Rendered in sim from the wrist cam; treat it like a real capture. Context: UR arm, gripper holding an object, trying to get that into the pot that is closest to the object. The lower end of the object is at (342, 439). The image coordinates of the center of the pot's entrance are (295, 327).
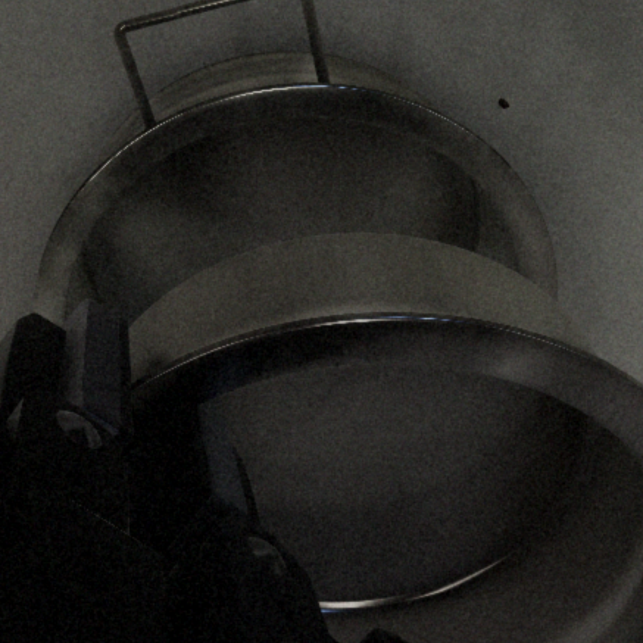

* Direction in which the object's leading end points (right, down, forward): [0.02, -0.50, 0.86]
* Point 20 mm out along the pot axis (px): (308, 397)
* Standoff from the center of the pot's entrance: 27 mm
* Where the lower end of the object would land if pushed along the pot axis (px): (321, 341)
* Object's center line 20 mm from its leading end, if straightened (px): (362, 533)
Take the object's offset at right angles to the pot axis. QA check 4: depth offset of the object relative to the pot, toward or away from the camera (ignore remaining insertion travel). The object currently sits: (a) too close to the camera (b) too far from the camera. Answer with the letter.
b
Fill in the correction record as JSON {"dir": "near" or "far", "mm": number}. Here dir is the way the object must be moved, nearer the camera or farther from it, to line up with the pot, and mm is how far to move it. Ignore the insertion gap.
{"dir": "near", "mm": 4}
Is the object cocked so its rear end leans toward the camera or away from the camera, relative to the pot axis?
Away
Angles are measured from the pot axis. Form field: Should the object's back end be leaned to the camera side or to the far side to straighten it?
The back end should be leaned 2° to the camera side.
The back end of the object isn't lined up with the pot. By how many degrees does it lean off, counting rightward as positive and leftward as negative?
-3°
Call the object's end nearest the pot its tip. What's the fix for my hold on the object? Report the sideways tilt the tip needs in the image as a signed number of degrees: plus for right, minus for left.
-3°
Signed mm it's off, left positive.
-4 mm
